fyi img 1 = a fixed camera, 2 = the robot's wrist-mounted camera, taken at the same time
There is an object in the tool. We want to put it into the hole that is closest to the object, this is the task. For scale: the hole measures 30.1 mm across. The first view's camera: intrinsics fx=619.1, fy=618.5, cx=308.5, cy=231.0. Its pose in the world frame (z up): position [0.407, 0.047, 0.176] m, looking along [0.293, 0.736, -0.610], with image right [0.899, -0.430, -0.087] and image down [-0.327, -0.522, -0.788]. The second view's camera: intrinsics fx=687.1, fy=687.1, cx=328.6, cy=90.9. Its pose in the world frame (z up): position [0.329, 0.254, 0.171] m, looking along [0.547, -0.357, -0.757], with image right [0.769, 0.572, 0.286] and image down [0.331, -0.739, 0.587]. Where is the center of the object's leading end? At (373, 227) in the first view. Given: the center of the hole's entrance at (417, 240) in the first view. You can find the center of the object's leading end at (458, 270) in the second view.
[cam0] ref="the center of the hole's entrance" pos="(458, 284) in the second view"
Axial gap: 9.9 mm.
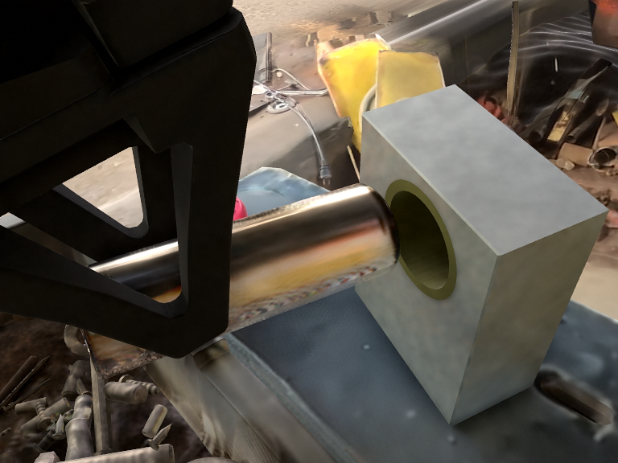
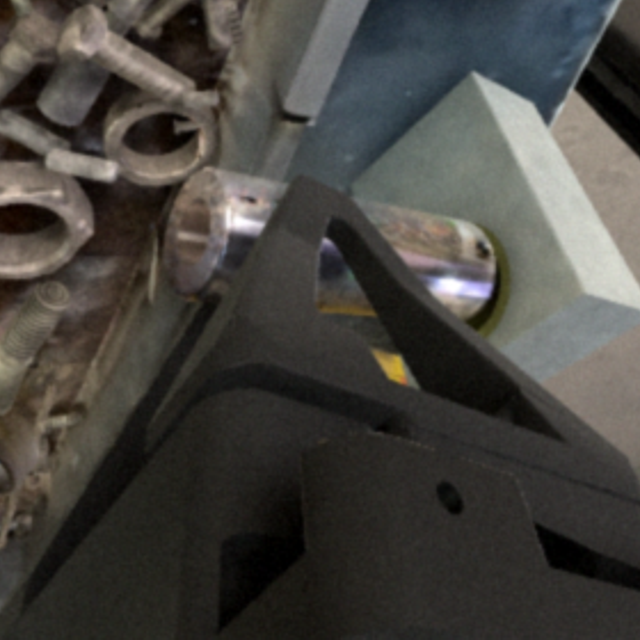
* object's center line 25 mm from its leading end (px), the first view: (296, 255)
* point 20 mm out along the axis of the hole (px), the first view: (356, 264)
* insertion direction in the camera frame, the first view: [0.90, -0.33, 0.29]
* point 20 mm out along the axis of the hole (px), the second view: (410, 271)
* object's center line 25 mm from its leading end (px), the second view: (392, 261)
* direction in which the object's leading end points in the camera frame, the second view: [0.78, 0.24, 0.58]
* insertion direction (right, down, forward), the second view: [0.77, 0.33, 0.55]
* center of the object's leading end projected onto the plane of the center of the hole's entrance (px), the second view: (481, 277)
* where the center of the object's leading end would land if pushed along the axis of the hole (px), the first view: (403, 216)
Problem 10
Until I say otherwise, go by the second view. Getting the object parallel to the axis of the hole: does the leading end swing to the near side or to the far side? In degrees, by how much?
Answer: 1° to the near side
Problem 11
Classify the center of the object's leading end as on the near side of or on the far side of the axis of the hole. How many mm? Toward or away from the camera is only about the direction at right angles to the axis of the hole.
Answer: 7.7 mm to the near side
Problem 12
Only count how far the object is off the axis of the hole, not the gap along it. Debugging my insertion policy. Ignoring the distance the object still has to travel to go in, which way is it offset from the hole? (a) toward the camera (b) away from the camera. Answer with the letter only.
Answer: a
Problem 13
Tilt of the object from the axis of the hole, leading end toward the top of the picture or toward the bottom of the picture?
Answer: up
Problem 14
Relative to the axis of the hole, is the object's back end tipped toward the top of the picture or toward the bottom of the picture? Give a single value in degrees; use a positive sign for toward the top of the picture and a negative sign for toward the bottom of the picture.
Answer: -6
